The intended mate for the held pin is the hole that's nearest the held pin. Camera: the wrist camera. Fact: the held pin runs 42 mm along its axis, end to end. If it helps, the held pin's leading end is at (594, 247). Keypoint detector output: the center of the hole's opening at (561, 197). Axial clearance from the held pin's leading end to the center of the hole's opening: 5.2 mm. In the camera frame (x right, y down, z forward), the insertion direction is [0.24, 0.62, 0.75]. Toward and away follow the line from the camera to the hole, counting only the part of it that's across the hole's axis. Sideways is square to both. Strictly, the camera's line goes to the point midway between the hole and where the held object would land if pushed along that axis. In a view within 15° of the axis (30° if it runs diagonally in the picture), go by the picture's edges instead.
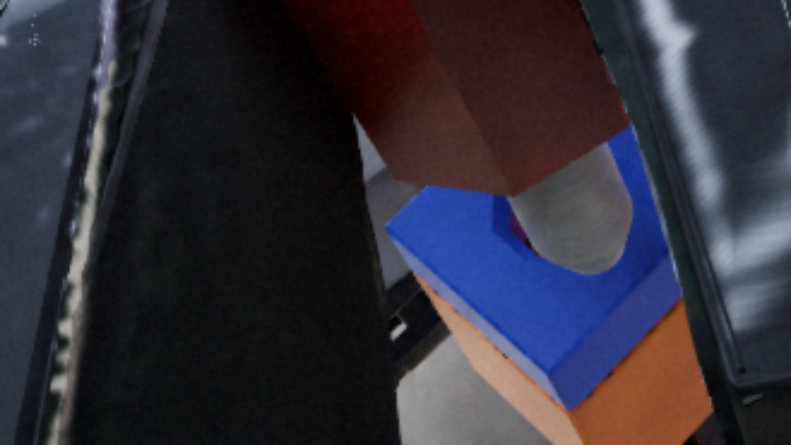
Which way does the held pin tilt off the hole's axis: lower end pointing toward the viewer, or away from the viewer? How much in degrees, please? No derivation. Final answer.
Toward, 1 deg
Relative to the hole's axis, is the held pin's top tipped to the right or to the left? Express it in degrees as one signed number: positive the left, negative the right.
1
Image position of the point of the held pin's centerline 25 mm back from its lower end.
(486, 25)
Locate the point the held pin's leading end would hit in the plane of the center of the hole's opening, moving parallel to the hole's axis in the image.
(611, 284)
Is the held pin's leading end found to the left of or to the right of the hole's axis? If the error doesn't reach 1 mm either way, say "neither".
neither
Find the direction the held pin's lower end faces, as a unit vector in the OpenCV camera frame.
[0.26, 0.63, 0.73]
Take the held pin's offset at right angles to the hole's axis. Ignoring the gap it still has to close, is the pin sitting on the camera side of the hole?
Yes
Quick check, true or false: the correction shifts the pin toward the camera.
False
